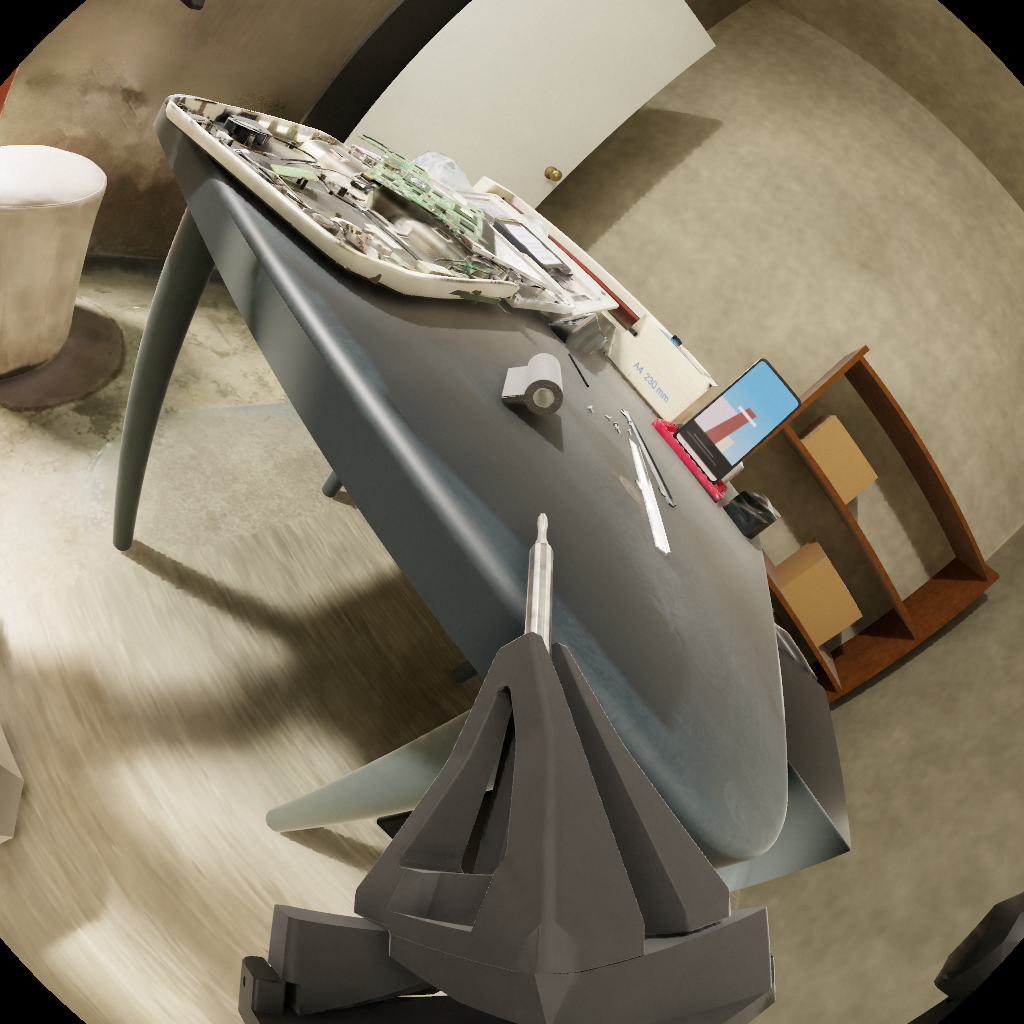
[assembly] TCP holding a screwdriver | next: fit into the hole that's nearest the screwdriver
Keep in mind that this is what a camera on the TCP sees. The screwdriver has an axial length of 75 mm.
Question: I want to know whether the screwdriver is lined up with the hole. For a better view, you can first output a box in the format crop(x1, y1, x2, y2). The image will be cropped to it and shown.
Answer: crop(390, 320, 650, 580)
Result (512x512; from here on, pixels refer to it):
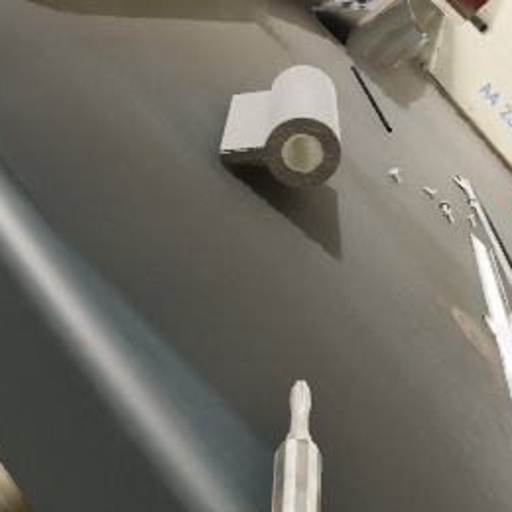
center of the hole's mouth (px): (302, 153)
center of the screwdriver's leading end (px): (300, 382)
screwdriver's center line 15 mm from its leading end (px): (298, 455)
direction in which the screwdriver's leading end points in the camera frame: [0.07, -0.74, 0.67]
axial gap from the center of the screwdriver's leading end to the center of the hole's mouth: 87 mm
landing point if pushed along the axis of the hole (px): (303, 177)
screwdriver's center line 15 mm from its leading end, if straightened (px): (299, 440)
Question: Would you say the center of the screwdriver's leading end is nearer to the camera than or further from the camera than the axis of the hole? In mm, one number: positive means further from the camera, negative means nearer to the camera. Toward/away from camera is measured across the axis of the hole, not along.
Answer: +6
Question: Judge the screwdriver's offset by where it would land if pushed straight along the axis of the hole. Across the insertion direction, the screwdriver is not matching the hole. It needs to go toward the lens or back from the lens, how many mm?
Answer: Toward the lens, 6 mm.
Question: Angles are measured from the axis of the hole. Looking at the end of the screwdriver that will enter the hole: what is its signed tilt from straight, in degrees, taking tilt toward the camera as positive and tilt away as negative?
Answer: 12°
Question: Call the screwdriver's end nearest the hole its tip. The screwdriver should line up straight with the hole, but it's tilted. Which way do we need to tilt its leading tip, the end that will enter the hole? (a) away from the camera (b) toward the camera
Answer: a
